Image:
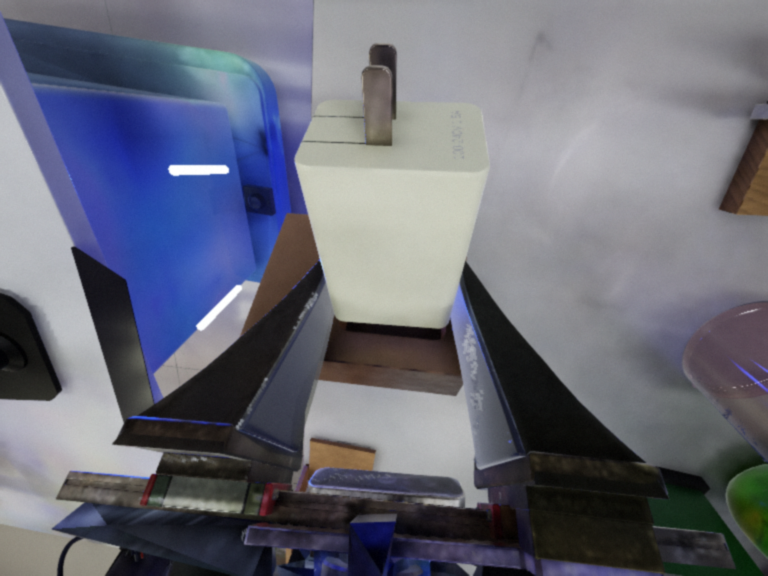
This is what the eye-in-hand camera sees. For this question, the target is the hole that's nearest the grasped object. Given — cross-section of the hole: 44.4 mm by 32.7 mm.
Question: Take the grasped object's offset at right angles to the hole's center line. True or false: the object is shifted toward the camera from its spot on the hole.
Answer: True
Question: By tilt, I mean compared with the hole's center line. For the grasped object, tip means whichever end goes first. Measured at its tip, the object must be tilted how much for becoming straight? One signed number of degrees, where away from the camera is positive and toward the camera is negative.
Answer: +5°
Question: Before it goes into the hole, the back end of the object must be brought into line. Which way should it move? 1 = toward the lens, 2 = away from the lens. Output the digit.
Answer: 1
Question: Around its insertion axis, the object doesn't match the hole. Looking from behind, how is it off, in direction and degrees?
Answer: Counter-clockwise by 2°
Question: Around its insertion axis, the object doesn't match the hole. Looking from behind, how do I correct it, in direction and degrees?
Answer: Clockwise by 2°
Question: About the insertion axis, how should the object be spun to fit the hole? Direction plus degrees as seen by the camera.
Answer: CW 2°
